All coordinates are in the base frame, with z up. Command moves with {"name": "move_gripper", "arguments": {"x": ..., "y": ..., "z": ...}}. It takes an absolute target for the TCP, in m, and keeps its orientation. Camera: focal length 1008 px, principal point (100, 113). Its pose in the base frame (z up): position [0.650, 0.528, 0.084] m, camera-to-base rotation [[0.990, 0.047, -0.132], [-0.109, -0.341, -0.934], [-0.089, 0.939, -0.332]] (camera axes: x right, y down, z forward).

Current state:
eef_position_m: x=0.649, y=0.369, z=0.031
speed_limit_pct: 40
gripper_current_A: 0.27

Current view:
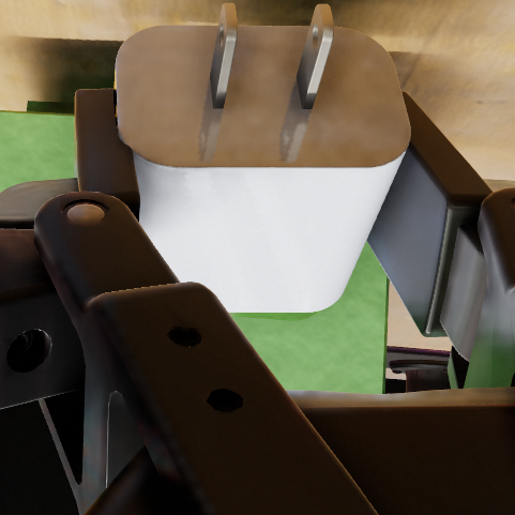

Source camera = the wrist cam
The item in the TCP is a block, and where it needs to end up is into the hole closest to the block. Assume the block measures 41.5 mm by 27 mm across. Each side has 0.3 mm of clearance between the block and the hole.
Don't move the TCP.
{"name": "move_gripper", "arguments": {"x": 0.649, "y": 0.369, "z": 0.031}}
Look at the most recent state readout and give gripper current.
0.27 A
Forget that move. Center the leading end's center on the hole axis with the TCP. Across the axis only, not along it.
{"name": "move_gripper", "arguments": {"x": 0.649, "y": 0.369, "z": 0.031}}
